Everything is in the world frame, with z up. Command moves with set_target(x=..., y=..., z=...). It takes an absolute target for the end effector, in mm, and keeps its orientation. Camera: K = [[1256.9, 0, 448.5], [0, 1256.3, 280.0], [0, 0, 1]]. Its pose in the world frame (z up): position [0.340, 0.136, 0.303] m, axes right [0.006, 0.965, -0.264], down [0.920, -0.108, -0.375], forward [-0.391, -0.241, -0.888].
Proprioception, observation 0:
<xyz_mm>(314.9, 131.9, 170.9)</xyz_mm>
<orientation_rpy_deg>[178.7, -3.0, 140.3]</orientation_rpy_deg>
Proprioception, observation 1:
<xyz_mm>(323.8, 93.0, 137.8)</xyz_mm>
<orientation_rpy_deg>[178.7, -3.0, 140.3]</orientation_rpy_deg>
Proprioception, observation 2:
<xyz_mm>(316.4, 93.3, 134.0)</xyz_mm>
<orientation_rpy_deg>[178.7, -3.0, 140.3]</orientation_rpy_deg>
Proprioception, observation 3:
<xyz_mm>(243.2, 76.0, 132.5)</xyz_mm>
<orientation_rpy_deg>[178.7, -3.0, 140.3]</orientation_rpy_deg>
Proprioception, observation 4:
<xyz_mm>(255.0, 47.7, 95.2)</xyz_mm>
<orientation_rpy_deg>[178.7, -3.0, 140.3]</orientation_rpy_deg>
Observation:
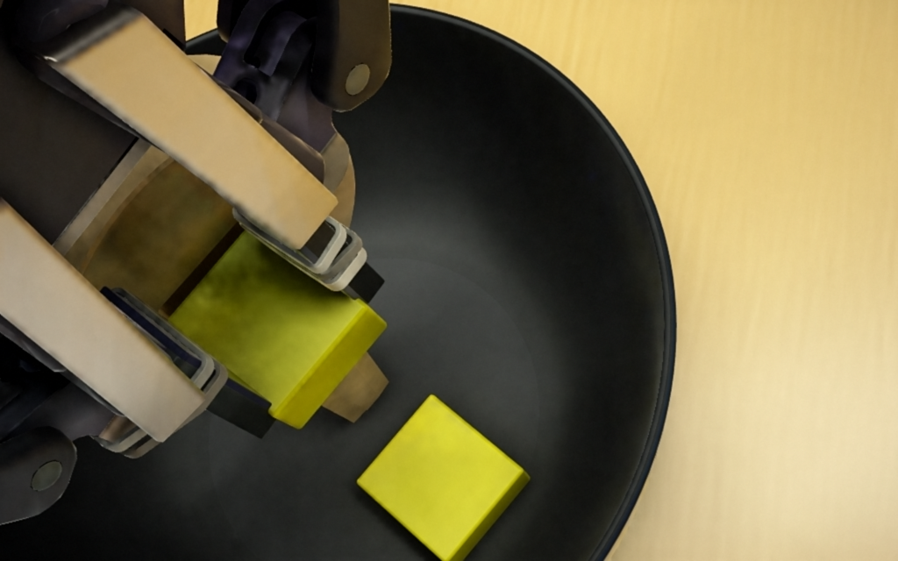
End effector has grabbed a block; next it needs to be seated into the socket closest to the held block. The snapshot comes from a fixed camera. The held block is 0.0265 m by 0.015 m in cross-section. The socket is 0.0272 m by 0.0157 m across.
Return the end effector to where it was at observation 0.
set_target(x=314.9, y=131.9, z=170.9)

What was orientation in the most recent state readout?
[178.7, -3.0, 140.3]

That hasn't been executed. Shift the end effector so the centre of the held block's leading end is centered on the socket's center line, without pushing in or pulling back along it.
set_target(x=254.9, y=47.8, z=93.7)
